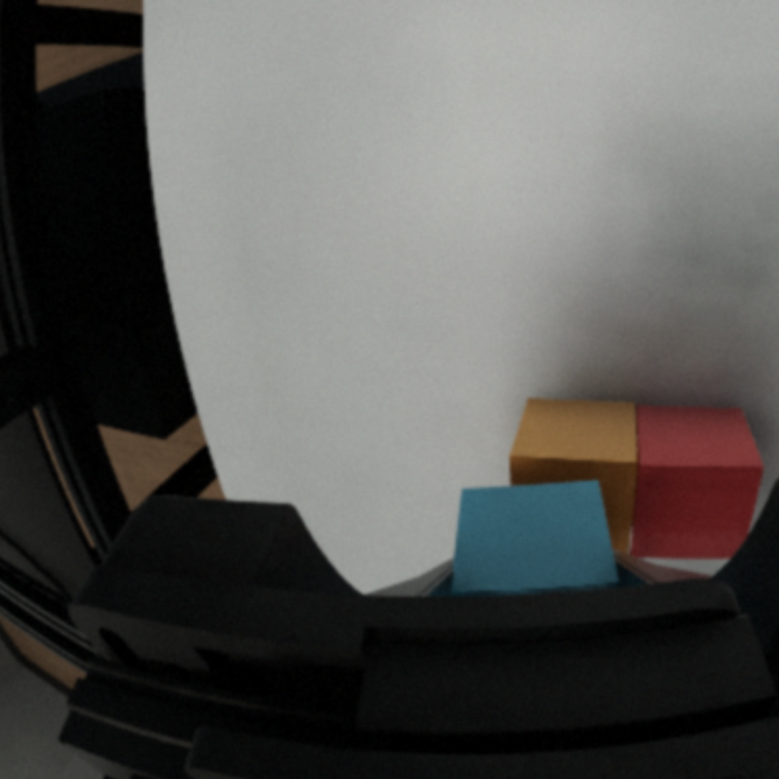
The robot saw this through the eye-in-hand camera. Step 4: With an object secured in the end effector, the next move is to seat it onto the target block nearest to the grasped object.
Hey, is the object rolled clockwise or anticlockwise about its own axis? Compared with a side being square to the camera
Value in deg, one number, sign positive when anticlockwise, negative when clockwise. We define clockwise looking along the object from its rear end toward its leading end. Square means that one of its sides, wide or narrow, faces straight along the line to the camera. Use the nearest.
2

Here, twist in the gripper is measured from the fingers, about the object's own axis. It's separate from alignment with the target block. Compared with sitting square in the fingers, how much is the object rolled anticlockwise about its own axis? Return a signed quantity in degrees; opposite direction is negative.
1

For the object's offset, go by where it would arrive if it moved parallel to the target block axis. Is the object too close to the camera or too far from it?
Too far

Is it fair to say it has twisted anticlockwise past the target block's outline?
Yes

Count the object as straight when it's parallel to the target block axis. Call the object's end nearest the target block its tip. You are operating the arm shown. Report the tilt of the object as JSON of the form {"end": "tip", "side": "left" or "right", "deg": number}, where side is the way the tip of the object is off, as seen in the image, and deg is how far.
{"end": "tip", "side": "left", "deg": 10}
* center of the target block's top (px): (571, 509)
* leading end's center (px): (533, 533)
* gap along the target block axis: 13.1 mm
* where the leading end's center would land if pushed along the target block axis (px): (539, 507)
